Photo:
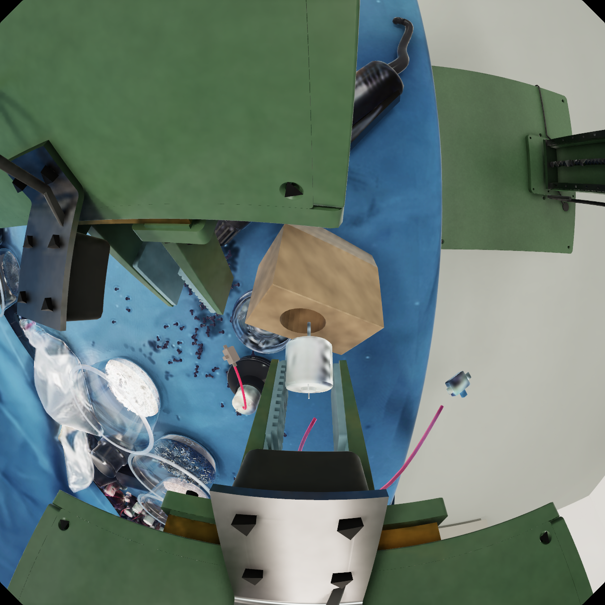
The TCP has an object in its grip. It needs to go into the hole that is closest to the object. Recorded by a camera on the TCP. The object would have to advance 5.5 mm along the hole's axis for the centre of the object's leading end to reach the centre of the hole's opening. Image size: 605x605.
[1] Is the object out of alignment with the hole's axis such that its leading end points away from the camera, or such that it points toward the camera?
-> Toward

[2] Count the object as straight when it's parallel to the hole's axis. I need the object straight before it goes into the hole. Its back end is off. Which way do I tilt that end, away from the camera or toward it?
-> Toward the camera.

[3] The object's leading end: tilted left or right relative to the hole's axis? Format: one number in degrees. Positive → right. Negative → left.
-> -4

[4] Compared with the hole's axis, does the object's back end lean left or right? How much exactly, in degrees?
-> Right, 4 degrees

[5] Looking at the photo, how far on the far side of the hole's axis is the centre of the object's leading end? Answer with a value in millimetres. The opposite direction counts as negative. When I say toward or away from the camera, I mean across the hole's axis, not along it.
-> -8

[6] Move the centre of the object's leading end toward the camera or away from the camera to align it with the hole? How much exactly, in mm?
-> Away, 8 mm

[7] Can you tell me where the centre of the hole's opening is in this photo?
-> (302, 321)

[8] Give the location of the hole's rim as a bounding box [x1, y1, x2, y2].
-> [279, 308, 326, 333]

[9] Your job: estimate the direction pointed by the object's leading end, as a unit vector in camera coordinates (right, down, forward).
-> [0.02, -0.86, 0.51]

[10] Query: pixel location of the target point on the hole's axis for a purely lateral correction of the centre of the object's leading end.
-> (301, 329)

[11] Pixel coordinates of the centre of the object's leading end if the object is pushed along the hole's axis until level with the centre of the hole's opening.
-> (309, 314)

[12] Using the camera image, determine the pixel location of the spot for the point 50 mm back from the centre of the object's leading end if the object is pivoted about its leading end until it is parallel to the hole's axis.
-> (301, 414)
